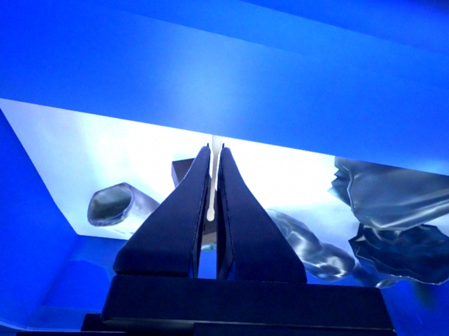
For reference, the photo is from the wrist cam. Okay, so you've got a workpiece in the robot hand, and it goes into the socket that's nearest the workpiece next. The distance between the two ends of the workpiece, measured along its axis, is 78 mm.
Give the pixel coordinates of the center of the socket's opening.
(202, 227)
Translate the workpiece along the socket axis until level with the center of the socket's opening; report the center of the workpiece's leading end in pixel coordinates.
(208, 224)
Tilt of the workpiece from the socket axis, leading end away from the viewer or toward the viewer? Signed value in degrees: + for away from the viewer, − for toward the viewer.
-1
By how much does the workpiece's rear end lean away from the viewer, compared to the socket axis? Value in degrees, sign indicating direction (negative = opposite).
+1
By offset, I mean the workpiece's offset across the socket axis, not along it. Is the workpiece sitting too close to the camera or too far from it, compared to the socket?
Too far
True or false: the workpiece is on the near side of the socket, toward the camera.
False
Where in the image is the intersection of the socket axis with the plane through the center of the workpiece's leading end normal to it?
(203, 223)
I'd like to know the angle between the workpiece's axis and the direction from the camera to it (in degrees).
29
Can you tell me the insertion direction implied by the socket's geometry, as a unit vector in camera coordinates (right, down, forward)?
[-0.20, 0.62, 0.76]
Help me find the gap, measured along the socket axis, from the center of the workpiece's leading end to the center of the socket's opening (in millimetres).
6.9
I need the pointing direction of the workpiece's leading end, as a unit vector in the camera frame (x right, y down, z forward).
[-0.09, 0.66, 0.75]
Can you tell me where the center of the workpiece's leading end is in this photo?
(210, 219)
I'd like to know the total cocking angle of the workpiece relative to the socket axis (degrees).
7
